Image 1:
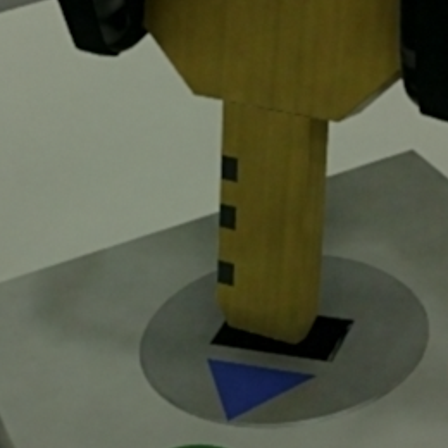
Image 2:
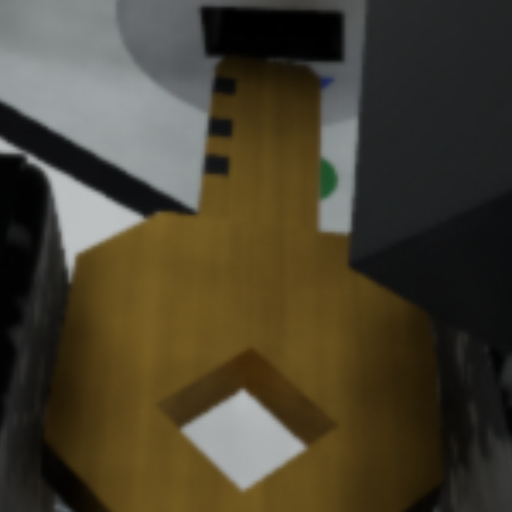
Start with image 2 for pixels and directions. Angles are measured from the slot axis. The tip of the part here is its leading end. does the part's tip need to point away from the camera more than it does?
no

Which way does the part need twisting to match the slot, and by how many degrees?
Counterclockwise, 9.1°

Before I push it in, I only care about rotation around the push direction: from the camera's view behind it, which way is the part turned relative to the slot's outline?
Clockwise

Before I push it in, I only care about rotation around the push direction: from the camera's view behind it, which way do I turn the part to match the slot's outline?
Counterclockwise

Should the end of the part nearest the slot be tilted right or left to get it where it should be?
right

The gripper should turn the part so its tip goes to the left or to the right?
So the tip goes to the right.

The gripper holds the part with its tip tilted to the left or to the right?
The tip is tilted to the left.

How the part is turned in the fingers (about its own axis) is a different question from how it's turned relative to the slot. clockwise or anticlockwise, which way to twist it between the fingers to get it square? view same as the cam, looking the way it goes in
anticlockwise

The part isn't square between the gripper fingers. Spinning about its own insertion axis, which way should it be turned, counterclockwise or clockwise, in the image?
counterclockwise

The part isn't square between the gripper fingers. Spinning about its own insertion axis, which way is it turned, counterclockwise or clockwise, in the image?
clockwise

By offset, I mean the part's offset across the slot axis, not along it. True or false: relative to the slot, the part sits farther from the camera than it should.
True
